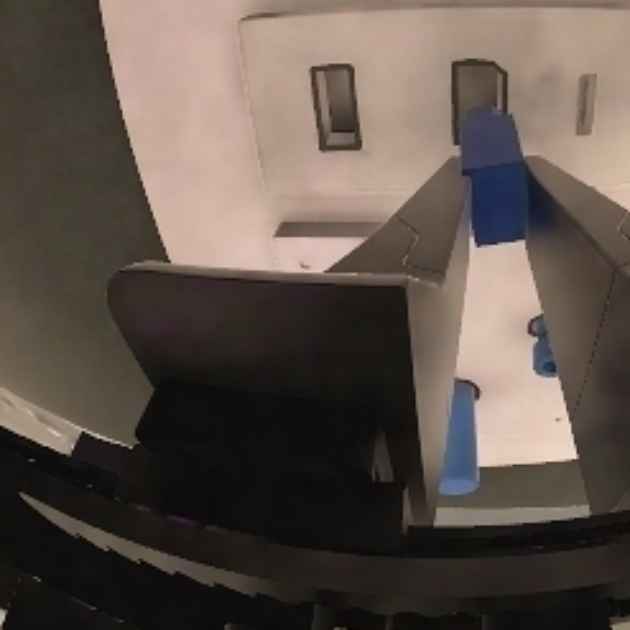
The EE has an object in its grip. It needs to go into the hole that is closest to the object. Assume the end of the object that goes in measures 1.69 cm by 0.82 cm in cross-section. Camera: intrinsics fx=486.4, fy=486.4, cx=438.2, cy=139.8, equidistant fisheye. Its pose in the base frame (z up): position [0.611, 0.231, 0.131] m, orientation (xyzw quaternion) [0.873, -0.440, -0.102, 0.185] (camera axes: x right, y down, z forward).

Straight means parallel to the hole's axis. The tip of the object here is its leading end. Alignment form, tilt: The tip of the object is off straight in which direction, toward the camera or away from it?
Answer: The tip is off straight by 9° toward the camera.
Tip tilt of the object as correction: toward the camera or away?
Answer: As correction, the tip should be tilted 9° away from the camera.
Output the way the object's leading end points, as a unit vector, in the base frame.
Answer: [0.11, 0.10, -0.99]
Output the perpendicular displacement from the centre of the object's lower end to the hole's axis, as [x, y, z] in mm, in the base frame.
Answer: [3.6, 4.8, 0.0]
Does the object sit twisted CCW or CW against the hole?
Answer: It sits twisted 9° CCW.
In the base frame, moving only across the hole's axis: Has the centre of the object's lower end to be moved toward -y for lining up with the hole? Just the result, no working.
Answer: no
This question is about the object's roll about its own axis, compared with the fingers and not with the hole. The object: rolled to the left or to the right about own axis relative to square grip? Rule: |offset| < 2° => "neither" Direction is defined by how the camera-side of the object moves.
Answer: left
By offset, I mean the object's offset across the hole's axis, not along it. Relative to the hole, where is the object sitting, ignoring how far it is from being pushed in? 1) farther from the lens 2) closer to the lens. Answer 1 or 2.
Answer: 1
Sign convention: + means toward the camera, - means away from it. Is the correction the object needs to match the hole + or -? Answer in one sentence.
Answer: The correction is +.
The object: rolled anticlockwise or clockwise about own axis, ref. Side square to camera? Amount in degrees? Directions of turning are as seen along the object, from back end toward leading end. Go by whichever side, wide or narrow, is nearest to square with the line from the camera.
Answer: clockwise, 1°
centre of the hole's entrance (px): (479, 103)
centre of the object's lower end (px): (488, 136)
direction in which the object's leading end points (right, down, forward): [0.00, -0.55, 0.84]
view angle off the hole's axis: 20°
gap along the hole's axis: 7.2 mm
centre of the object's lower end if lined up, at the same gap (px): (481, 114)
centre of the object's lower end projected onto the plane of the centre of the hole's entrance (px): (486, 124)
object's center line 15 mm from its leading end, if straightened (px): (493, 164)
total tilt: 9°
